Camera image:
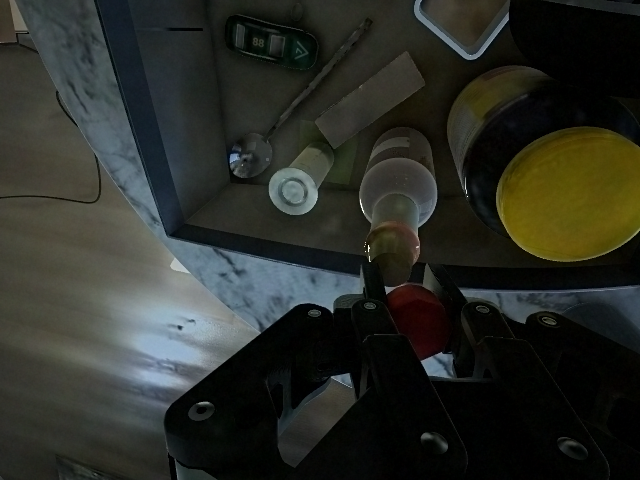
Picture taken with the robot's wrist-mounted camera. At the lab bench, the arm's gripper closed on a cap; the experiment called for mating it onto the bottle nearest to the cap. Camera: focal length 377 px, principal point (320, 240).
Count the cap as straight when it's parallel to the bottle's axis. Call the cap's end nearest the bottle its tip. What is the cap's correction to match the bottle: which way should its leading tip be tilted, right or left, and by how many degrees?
Right, 12 degrees
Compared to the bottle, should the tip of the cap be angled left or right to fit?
Right.
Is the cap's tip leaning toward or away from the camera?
It's leaning away from the camera.
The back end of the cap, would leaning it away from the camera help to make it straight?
Yes
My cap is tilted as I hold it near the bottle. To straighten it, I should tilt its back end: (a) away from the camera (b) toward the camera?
a
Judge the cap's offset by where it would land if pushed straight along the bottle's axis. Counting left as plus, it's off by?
-9.0 mm
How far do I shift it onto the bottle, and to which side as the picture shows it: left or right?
9.0 mm to the left
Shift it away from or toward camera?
Toward
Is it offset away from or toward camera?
Away
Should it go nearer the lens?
Yes
